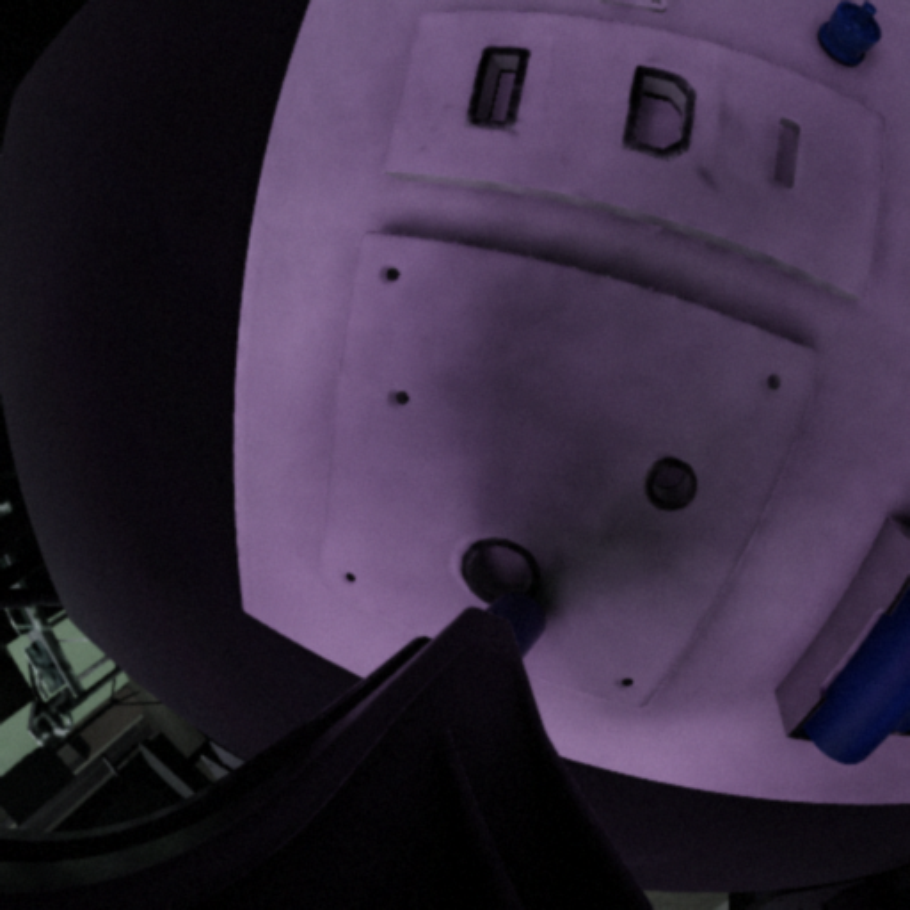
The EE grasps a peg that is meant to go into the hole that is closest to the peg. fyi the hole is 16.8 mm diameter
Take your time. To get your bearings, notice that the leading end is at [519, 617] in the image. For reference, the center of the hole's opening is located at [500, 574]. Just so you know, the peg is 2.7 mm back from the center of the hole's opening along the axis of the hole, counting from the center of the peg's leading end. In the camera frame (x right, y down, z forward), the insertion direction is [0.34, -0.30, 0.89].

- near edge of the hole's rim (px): [510, 548]
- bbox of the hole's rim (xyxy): [470, 546, 531, 600]
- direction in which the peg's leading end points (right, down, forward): [0.50, -0.09, 0.86]
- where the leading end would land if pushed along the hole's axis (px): [521, 611]
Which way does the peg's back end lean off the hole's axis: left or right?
left
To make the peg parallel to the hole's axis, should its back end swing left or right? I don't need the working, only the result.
right
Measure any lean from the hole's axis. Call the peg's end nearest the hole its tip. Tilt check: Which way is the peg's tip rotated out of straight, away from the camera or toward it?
The tip is rotated 8° away from the camera.
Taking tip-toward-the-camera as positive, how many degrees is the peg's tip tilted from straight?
-8 degrees
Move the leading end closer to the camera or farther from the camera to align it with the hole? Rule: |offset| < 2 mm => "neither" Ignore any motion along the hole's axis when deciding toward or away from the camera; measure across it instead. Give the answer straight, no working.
closer
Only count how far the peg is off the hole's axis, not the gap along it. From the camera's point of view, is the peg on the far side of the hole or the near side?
The far side
